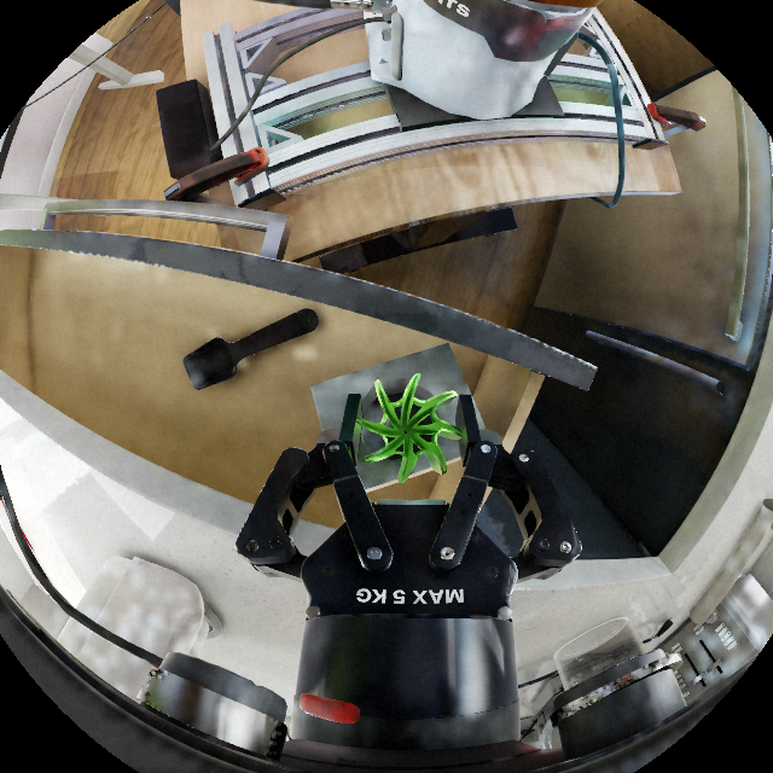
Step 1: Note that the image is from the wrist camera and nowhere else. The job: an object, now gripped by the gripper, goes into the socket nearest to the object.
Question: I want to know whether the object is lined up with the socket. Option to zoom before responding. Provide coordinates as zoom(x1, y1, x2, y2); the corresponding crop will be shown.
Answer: zoom(290, 370, 520, 600)
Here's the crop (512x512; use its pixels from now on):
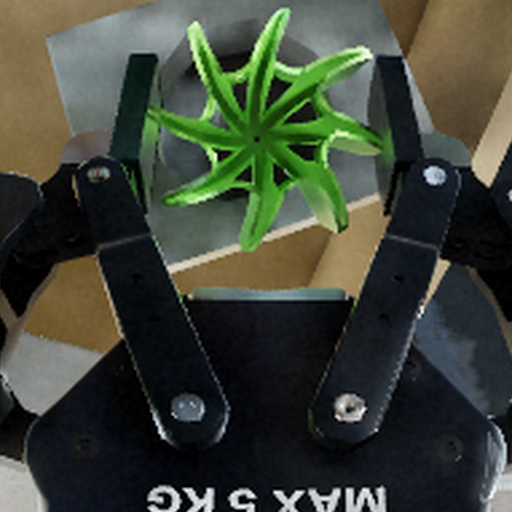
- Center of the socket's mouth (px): (240, 106)
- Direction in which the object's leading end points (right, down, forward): [0.01, 0.20, 0.98]
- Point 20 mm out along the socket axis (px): (242, 88)
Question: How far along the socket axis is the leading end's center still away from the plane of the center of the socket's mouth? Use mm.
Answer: Can't tell exactly from nearly end-on: roughly 0 to 15 mm. A look from the side would settle it.
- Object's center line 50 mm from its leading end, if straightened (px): (265, 94)
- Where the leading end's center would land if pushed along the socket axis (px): (256, 142)
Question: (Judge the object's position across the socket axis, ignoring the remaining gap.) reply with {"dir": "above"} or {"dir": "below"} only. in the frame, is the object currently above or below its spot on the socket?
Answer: {"dir": "below"}
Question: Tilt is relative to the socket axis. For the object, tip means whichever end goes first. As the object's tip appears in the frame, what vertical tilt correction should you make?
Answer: Tip tilted down
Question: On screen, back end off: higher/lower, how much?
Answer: Lower, 9°
